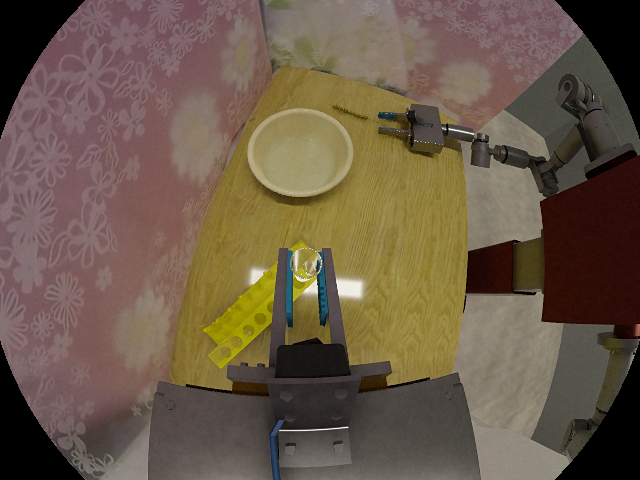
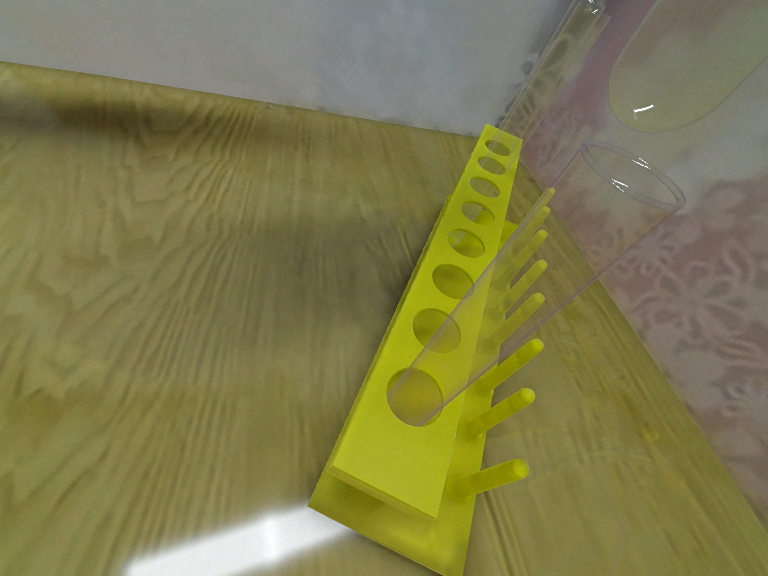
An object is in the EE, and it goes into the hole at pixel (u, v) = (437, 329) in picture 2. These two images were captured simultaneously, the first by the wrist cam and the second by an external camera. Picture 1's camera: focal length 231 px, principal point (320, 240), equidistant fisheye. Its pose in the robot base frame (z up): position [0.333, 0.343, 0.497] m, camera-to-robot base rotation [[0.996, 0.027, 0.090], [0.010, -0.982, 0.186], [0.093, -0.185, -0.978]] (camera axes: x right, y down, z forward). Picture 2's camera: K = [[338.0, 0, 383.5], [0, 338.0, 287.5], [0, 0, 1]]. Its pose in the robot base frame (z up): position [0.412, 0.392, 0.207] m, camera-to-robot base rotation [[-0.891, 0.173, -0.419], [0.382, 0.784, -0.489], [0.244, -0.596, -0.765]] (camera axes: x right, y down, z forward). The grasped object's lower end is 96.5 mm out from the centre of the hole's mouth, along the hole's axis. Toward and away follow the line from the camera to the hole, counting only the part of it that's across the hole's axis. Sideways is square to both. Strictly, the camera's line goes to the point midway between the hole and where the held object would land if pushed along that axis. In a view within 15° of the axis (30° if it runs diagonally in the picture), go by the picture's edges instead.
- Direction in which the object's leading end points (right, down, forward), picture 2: [-0.25, 0.60, 0.76]
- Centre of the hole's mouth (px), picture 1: (298, 282)
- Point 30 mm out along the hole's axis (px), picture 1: (298, 282)
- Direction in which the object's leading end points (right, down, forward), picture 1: [-0.09, 0.19, 0.98]
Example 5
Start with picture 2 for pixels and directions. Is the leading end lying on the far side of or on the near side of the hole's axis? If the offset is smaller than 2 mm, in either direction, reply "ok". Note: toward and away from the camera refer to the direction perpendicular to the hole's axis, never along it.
Near side
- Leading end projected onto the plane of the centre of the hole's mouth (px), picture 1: (301, 276)
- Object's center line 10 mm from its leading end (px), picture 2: (675, 68)
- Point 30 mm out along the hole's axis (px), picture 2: (467, 287)
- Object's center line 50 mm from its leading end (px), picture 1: (302, 273)
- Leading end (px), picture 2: (628, 126)
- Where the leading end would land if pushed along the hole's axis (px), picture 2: (439, 353)
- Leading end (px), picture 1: (302, 274)
